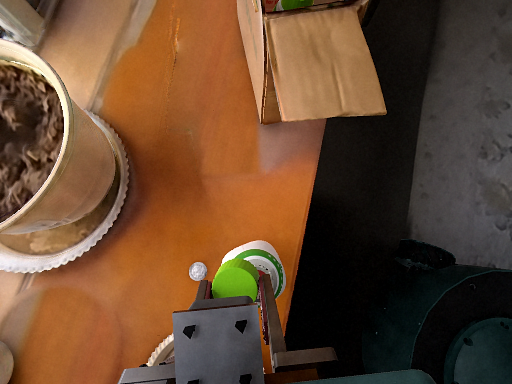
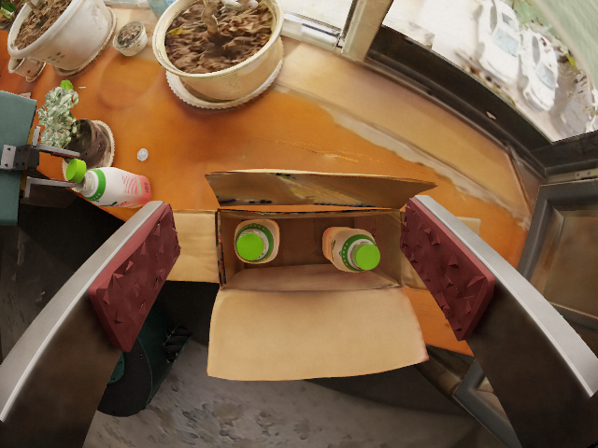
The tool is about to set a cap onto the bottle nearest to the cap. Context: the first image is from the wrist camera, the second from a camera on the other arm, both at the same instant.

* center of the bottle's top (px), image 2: (79, 182)
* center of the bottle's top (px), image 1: (256, 284)
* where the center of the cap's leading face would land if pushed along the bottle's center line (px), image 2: (83, 173)
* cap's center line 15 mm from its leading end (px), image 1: (234, 289)
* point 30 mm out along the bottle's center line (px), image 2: (66, 180)
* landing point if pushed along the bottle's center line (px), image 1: (238, 278)

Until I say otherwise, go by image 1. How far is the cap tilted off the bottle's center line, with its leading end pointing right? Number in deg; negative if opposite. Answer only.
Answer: +6

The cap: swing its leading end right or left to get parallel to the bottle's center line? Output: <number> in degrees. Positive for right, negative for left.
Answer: -6
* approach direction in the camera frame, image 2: [-0.05, -0.02, 1.00]
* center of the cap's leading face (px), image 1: (238, 279)
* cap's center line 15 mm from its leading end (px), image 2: (71, 169)
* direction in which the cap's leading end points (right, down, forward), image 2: [0.19, 0.12, 0.97]

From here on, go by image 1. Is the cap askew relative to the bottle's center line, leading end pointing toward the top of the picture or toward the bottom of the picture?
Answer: up
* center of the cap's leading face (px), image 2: (79, 172)

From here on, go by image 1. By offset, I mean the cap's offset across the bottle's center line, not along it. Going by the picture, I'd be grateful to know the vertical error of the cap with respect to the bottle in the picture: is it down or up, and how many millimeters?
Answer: Up, 4.2 mm

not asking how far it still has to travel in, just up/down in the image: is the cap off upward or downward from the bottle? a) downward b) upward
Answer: b
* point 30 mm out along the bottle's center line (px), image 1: (258, 291)

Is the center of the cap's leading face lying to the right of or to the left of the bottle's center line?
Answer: left
